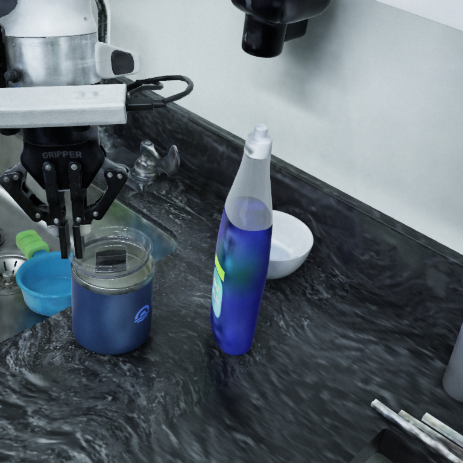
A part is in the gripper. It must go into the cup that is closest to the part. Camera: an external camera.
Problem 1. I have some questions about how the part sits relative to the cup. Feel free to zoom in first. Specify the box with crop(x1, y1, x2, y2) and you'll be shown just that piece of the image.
crop(40, 160, 210, 330)
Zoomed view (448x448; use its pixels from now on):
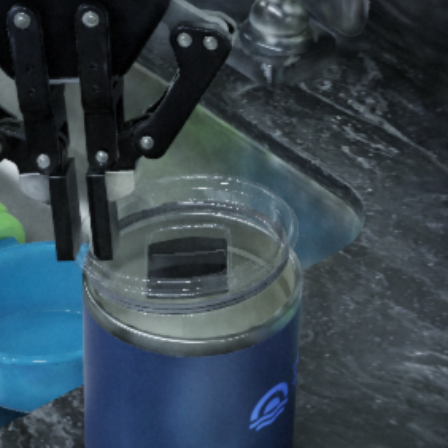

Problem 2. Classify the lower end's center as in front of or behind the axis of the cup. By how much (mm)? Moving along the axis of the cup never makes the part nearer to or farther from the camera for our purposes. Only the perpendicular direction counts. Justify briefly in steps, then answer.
Lower end at (189, 264), cup at (193, 272)
Gap along the axis ≈ 6.8 mm
Pushed straight in, it lands at (189, 277)
Its miss has a component of 5.6 px toward the viewer
Scale that way ≈ 1.5 px/mm
Offset = 5.6 / 1.5 = 3.7 mm
=> In front, 3.7 mm

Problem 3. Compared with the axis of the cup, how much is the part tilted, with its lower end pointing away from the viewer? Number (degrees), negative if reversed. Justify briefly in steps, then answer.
Lower end at (189, 264)
10 mm back along its center line: (187, 243)
If it were straight, that would be at (189, 244)
The difference has a component of 1.4 px away from the viewer
At about 1.49 px/mm, that's 1.4 / 1.49 = 0.9 mm
Its rear end leans asin(0.9 / 10) = 5° that way, so its lower end points toward the viewer
=> -5

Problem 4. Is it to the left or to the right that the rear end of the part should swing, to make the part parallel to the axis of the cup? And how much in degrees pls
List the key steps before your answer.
Lower end at (189, 264)
10 mm back along its center line: (187, 243)
If it were straight, that would be at (189, 244)
The difference has a component of 2.6 px to the left
At about 2.5 px/mm, that's 2.6 / 2.5 = 1.0 mm
Its rear end leans asin(1.0 / 10) = 6° that way, so its lower end points to the right
=> Right, 6°
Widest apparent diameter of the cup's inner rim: 205 px
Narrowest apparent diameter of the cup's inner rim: 124 px
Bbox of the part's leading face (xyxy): [89, 214, 287, 319]
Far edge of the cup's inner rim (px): (194, 212)
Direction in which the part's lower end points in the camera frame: [0.00, 0.86, 0.50]
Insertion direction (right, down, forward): [-0.11, 0.82, 0.57]
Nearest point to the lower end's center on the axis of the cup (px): (193, 258)
